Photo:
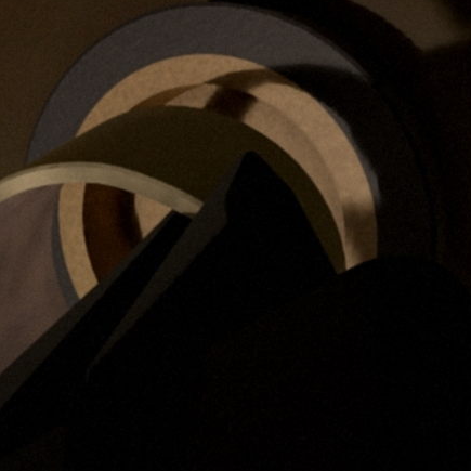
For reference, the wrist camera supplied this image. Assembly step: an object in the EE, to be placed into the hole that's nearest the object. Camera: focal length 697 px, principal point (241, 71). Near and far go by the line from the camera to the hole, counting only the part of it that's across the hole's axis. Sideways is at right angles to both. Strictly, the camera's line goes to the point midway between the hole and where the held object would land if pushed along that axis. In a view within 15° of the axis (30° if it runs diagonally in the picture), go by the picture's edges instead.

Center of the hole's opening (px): (204, 226)
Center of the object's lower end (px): (184, 263)
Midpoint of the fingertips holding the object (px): (244, 186)
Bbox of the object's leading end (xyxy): [39, 105, 347, 410]
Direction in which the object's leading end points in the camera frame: [0.26, -0.19, 0.95]
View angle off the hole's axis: 27°
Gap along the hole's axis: 33.7 mm
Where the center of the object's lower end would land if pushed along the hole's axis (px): (231, 231)
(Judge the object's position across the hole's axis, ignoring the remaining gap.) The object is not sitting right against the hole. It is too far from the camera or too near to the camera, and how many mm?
Too near to the camera, by 7.0 mm.
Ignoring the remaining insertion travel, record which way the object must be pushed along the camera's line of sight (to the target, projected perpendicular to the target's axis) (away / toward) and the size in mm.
Away, 7.0 mm
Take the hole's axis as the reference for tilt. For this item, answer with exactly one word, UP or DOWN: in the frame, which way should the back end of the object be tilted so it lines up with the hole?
UP
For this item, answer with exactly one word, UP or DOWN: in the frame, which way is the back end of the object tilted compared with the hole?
DOWN
